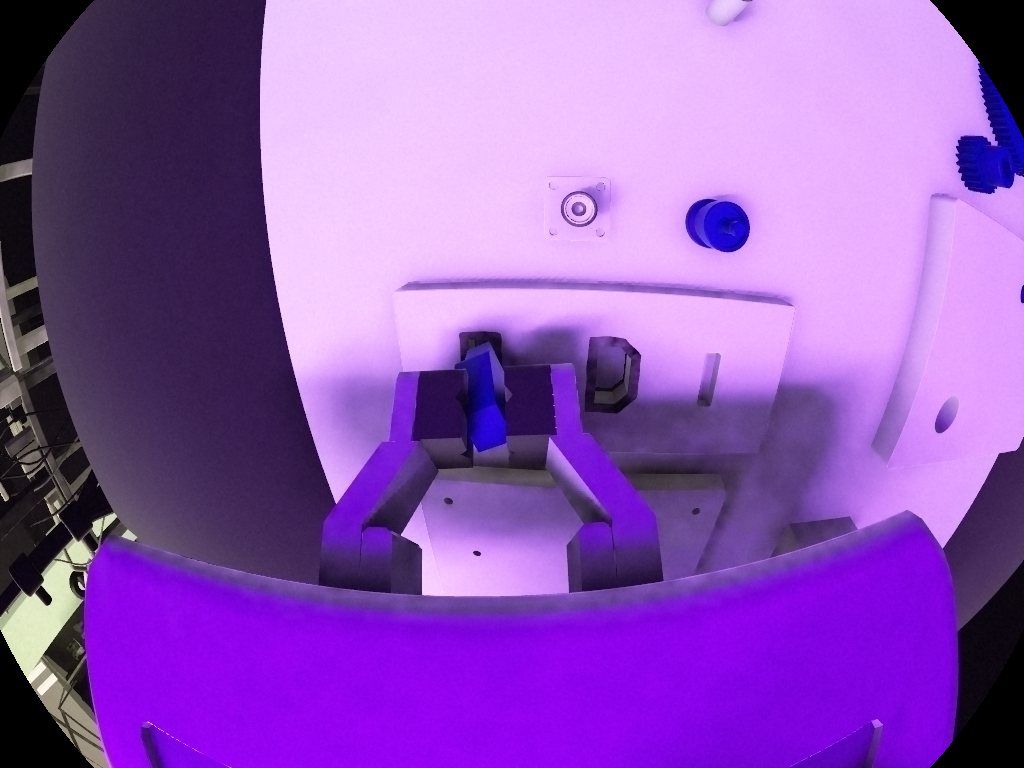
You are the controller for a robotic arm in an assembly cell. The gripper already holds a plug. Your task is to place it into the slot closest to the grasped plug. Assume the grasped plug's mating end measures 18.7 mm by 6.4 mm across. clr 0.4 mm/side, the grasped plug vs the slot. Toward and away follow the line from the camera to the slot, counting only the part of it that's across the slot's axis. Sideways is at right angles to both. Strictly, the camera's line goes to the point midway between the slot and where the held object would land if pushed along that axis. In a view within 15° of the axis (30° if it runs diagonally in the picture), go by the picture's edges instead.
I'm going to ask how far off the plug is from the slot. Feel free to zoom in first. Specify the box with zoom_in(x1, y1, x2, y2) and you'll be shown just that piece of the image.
zoom_in(410, 290, 580, 460)
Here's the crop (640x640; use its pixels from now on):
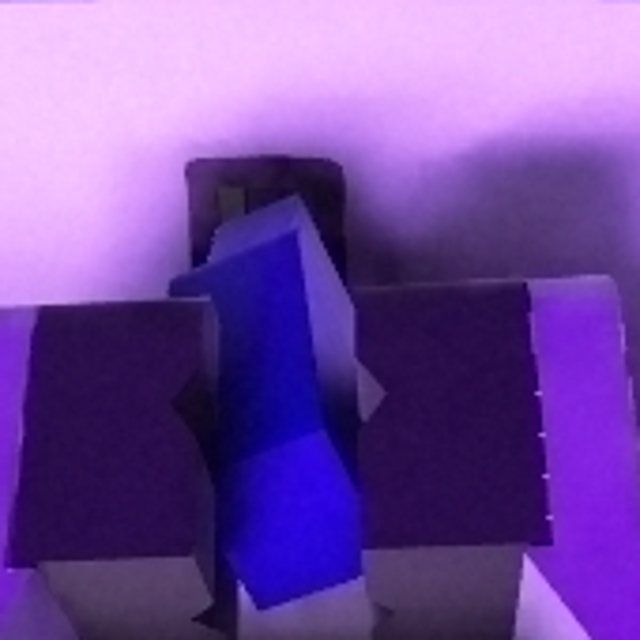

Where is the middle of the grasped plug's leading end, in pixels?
x=312, y=319

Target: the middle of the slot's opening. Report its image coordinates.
x=271, y=307

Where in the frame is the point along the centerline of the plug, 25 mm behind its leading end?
x=291, y=506

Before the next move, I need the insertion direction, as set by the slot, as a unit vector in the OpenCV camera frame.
[0.13, -0.44, 0.89]

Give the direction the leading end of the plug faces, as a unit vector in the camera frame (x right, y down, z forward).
[0.00, -0.45, 0.89]

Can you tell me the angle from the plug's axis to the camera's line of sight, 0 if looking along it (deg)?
26°

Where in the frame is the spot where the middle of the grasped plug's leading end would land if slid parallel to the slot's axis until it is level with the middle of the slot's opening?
x=322, y=296

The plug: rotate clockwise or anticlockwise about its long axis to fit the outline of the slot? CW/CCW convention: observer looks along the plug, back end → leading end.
clockwise

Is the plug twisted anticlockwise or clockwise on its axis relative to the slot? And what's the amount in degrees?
anticlockwise, 22°

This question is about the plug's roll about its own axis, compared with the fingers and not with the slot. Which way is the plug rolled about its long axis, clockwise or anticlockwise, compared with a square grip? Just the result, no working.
anticlockwise

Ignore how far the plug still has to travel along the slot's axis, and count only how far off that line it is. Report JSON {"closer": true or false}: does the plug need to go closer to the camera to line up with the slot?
{"closer": false}

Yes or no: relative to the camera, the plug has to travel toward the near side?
No

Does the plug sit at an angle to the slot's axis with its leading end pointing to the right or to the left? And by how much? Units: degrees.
left, 7°

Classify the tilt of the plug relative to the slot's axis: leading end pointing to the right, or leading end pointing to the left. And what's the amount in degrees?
left, 7°

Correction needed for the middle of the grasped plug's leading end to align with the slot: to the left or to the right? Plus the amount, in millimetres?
left, 3 mm

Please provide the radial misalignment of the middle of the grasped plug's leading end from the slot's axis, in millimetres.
4 mm
